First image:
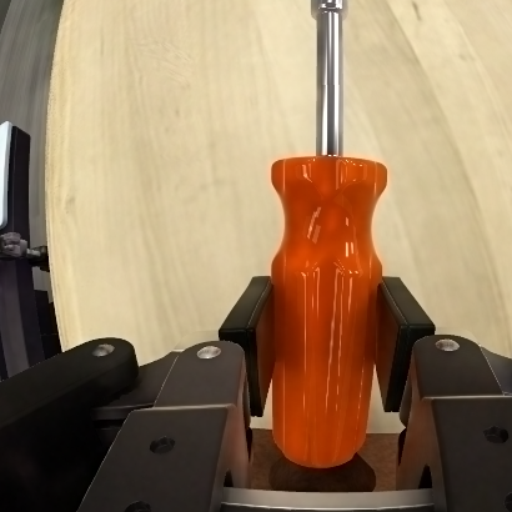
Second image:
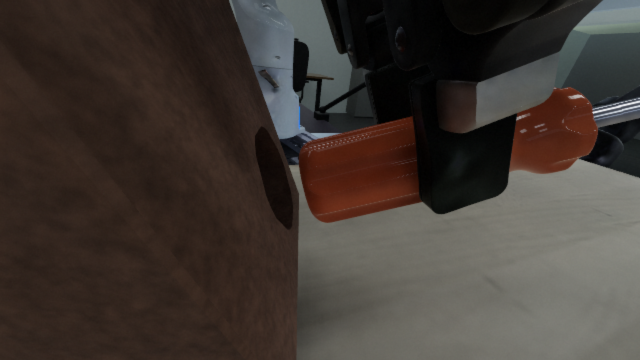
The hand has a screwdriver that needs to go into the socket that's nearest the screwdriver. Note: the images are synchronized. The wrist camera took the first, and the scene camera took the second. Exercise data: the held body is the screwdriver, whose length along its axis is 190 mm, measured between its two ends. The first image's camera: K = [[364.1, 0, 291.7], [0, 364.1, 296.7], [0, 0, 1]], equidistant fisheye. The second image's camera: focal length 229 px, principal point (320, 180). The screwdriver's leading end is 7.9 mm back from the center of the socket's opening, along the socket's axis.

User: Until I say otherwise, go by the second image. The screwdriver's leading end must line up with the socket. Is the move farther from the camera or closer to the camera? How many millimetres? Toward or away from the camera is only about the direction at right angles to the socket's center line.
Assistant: Closer, 4.6 mm

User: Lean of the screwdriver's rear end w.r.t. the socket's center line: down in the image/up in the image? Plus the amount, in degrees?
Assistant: Down, 2°

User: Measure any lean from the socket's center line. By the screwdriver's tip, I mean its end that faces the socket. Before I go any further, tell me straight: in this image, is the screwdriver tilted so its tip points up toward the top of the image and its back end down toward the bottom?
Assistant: Yes

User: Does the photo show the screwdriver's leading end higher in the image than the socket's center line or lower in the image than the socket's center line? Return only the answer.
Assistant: Lower

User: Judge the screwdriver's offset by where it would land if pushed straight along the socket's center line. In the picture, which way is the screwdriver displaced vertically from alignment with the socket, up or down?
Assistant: Down

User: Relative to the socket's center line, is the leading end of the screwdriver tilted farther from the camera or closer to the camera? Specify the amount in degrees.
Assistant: Closer, 1°
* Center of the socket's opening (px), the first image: (322, 477)
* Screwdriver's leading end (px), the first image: (318, 446)
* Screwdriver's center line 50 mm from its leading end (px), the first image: (325, 296)
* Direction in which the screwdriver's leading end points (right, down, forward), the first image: [-0.01, 0.96, 0.27]
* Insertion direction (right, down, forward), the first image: [-0.02, 0.95, 0.30]
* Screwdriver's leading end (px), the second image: (305, 185)
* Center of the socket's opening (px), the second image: (277, 177)
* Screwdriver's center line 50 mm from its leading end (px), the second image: (446, 152)
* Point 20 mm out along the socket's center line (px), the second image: (335, 162)
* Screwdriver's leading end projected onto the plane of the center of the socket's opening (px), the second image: (283, 190)
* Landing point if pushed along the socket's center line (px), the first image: (317, 463)

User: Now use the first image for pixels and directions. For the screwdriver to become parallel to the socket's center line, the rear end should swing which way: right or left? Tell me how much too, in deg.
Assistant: 0°
